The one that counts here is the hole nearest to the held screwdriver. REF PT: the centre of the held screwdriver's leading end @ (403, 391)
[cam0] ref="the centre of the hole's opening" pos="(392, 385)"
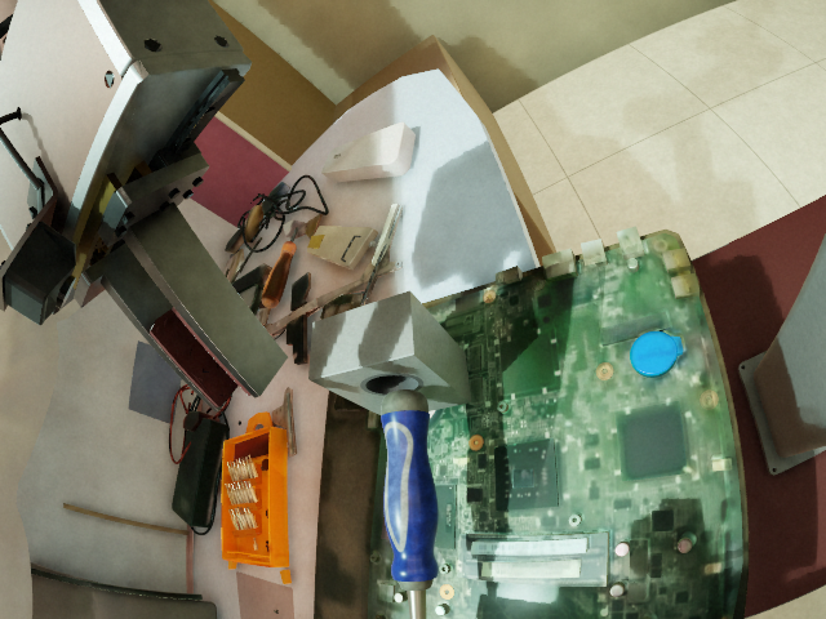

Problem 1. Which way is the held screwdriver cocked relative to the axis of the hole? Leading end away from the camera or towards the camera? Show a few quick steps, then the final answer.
If it were straight, the held screwdriver would be seen about 70° from end-on
It's seen about 74° from end-on
Its back end leans 74 - 70 = 4° away from the camera, so its leading end points towards the camera
=> Towards
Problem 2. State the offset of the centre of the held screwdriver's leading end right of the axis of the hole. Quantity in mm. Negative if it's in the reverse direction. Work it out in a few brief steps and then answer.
Leading end at (403, 391), hole at (392, 385)
Gap along the axis ≈ 2.5 mm
Pushed straight in, it lands at (403, 386)
Its miss has a component of 11.6 px right
Scale that way ≈ 2.08 px/mm
Offset = 11.6 / 2.08 = 5.6 mm
=> 5.6
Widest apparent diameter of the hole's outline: 53 px
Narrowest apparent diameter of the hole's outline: 19 px
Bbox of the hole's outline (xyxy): [365, 375, 418, 394]
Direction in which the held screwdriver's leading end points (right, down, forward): [-0.06, -0.88, 0.47]
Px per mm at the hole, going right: 2.1
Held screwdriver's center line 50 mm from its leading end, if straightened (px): (409, 495)
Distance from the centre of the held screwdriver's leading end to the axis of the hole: 6.0 mm
